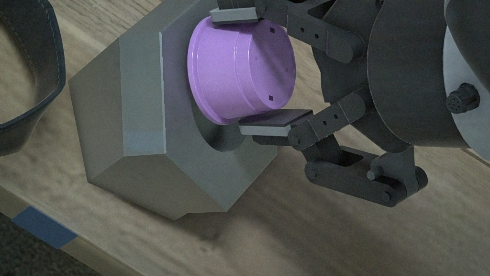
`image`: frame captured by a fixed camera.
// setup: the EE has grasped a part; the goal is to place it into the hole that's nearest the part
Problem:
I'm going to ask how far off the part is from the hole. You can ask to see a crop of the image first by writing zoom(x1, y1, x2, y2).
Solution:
zoom(80, 0, 310, 230)
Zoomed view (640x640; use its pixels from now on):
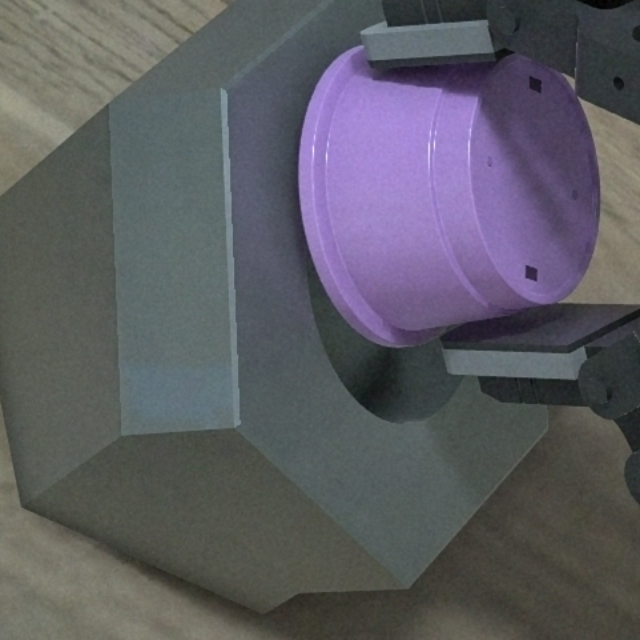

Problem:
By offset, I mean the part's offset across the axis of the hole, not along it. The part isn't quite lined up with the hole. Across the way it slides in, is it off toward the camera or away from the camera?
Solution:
toward

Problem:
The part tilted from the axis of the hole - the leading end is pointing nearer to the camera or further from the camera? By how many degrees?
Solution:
Nearer, 1 deg

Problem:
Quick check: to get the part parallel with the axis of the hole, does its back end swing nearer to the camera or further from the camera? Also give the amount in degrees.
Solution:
Nearer, 1 deg
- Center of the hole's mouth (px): [397, 269]
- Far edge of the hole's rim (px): [480, 259]

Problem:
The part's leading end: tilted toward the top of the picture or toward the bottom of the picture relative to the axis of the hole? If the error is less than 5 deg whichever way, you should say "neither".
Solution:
neither
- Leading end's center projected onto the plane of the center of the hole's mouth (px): [366, 198]
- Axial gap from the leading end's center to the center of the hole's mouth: 4 mm
